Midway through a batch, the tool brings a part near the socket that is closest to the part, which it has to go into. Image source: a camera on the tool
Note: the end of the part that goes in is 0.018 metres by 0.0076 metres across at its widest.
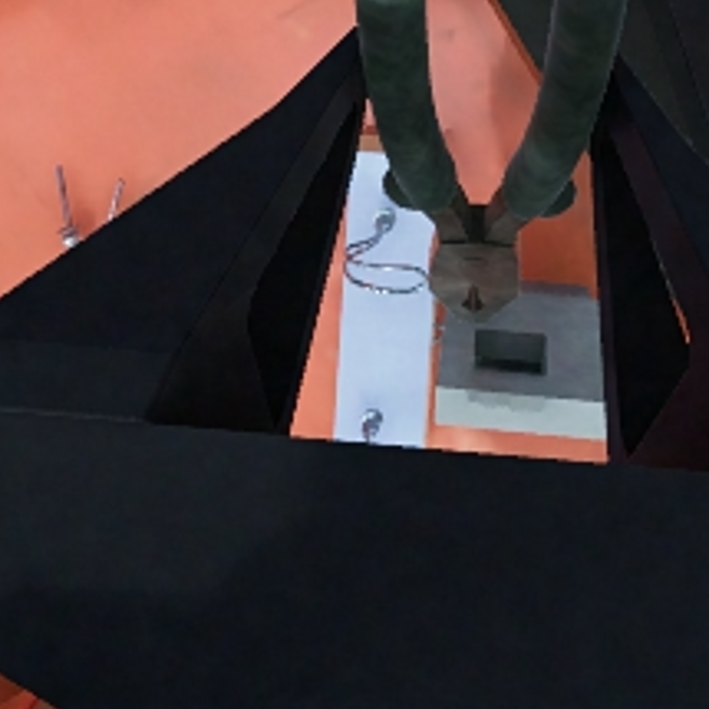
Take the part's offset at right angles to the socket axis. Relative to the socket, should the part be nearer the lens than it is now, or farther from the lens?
Nearer

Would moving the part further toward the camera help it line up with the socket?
Yes

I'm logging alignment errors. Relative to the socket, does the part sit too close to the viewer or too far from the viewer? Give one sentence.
It sits too far from the viewer.

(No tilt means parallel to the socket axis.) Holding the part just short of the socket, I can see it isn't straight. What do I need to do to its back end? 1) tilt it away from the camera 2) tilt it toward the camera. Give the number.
1

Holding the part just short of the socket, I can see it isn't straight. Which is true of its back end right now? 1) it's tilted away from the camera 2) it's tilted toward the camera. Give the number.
2

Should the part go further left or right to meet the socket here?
right
